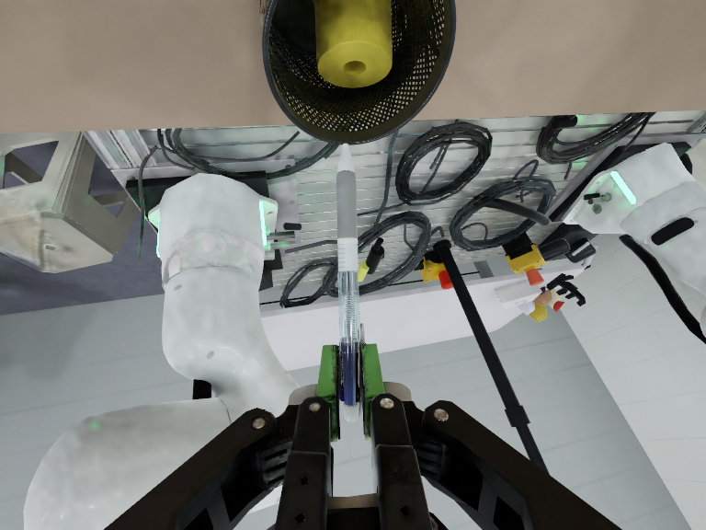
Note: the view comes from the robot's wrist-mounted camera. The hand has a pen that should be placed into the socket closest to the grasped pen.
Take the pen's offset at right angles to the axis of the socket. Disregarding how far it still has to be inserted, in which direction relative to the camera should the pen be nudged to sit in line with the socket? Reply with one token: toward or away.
away
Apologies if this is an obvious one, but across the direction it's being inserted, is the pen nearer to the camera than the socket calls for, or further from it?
nearer
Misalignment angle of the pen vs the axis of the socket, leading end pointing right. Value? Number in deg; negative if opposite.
0
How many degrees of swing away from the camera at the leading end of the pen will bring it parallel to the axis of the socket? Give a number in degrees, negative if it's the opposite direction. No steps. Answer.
-5
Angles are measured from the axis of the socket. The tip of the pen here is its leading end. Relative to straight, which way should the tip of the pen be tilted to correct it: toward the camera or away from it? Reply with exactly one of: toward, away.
toward
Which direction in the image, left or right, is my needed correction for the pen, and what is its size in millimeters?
Right, 6.3 mm
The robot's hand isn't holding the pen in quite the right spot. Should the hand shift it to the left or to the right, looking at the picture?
It should shift it to the right.
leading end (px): (345, 144)
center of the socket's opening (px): (354, 68)
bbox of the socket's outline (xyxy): [343, 60, 366, 74]
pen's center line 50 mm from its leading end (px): (347, 238)
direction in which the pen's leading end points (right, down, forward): [-0.02, -1.00, 0.04]
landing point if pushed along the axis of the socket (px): (342, 65)
